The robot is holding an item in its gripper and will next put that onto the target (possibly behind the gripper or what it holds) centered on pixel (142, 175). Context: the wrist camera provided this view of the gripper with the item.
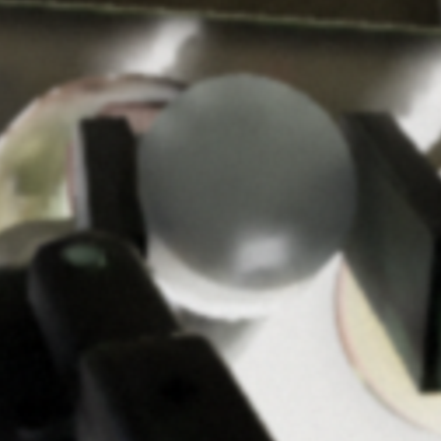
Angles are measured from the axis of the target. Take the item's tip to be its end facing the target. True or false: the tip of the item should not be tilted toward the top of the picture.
False
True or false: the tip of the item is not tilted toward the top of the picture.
True
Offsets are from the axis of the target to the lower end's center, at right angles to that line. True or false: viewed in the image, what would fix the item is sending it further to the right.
False
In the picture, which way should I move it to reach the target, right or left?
left
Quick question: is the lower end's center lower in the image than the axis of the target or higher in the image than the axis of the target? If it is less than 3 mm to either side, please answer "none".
Lower
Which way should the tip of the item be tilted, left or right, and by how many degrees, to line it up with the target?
Right, 3 degrees
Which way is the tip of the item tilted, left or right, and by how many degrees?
Left, 3 degrees
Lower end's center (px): (226, 212)
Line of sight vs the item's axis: 16°
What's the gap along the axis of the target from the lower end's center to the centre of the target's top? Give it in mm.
Hard to tell from nearly end-on: about 0 to 16 mm. A look from the side would settle it.
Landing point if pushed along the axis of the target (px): (220, 219)
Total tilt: 5°
